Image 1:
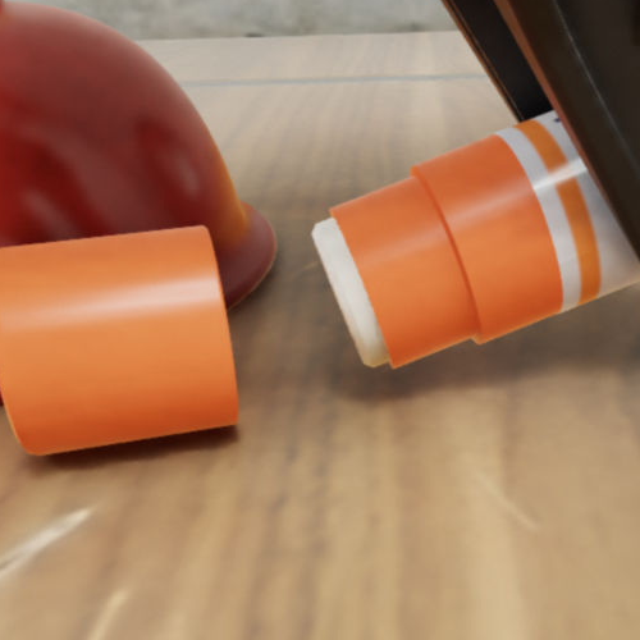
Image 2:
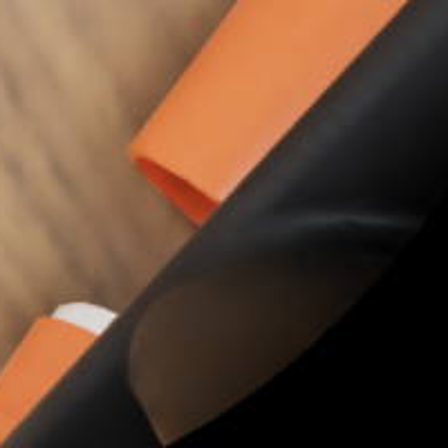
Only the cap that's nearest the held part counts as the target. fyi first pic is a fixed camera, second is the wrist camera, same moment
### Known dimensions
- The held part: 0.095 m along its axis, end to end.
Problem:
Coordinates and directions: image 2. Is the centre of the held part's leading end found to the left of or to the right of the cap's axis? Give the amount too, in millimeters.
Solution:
Right, 1.9 mm
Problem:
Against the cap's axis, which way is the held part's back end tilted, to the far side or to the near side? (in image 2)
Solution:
Near side
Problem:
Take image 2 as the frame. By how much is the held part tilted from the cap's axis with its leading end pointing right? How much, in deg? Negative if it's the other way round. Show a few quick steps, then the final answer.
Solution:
Leading end at [134, 350]
10 mm back along its center line: [86, 421]
If it were straight, that would be at [79, 417]
The difference has a component of 7.1 px right
At about 8.29 px/mm, that's 7.1 / 8.29 = 0.9 mm
Its back end leans asin(0.9 / 10) = 5° that way, so its leading end points left
Answer: -5
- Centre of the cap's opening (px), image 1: [221, 326]
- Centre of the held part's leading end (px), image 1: [337, 299]
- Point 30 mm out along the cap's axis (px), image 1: [438, 296]
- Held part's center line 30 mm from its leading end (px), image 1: [539, 219]
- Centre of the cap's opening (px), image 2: [217, 222]
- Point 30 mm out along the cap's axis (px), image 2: [47, 432]
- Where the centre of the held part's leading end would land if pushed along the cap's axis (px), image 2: [230, 232]
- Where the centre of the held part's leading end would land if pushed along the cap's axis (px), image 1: [218, 315]
